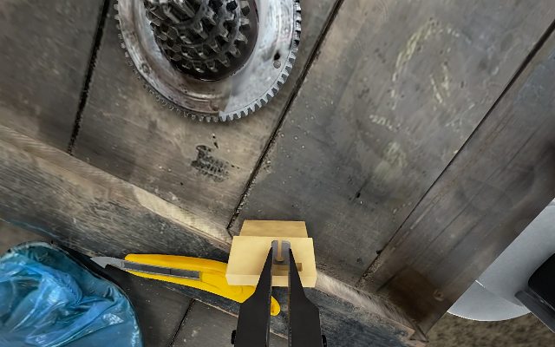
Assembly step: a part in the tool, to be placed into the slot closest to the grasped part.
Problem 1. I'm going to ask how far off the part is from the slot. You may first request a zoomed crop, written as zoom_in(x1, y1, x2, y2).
zoom_in(240, 220, 340, 320)
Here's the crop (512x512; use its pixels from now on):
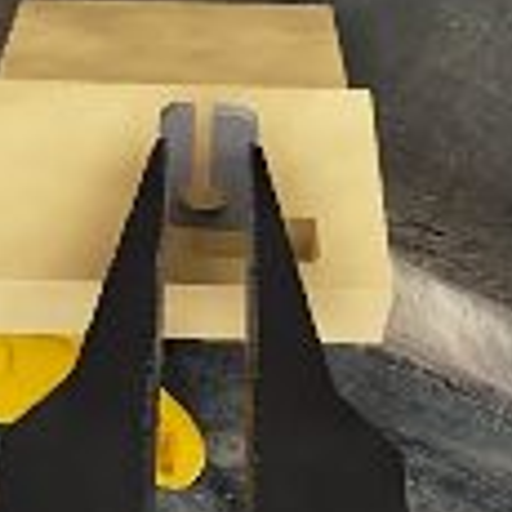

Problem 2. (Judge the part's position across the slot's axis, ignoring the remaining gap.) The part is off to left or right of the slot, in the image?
Left

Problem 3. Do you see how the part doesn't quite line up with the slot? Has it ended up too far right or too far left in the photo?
It's ended up too far left.

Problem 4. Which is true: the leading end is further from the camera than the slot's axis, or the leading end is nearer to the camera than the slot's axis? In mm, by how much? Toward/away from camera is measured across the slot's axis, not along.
0.3 mm further

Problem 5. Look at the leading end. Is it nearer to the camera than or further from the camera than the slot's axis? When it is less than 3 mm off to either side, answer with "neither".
neither

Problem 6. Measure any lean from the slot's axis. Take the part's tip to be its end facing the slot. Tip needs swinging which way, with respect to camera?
Away from the camera.

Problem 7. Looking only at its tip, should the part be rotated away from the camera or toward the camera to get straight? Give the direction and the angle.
Away from the camera, 10.5°

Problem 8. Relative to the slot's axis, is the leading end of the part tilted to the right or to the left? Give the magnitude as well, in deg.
1.5° right
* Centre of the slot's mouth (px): [254, 237]
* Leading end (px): [207, 225]
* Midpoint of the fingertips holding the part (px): [208, 135]
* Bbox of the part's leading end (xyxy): [161, 216, 253, 233]
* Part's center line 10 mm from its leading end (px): [208, 165]
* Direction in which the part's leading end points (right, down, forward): [0.00, 0.88, 0.48]
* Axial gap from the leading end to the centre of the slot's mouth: 1.2 mm
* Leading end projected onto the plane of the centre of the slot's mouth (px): [207, 230]
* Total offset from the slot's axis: 5.7 mm
